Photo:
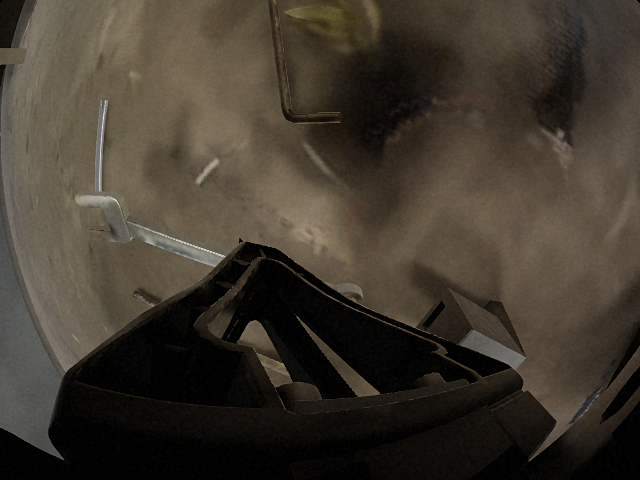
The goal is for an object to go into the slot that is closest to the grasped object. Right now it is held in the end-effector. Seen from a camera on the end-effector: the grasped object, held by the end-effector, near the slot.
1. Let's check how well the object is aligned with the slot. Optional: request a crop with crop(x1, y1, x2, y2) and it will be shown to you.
crop(320, 250, 490, 420)
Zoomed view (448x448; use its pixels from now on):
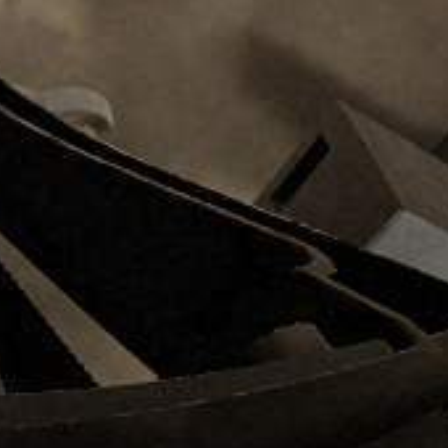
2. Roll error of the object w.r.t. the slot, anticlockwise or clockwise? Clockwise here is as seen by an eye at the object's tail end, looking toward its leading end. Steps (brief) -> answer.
Across its leading end, its midline runs from (104, 127) to (108, 149)
Matched to the slot, that would run from (102, 129) to (110, 146)
So it's rolled about 15° clockwise
=> clockwise
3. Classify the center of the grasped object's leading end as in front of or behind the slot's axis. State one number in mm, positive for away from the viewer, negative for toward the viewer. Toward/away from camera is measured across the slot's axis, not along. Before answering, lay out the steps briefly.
Leading end at (106, 138), slot at (299, 174)
Gap along the axis ≈ 29.8 mm
Pushed straight in, it lands at (271, 220)
Its miss has a component of 3.3 px away from the viewer
Scale that way ≈ 3.19 px/mm
Offset = 3.3 / 3.19 = 1.0 mm
=> 1.0
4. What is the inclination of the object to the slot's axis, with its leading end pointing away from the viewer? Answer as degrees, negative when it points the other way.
14
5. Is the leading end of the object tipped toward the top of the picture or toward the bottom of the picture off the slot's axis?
up
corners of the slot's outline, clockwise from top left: (321, 132), (330, 149), (276, 216), (269, 197)
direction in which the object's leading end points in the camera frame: [0.91, 0.32, 0.28]
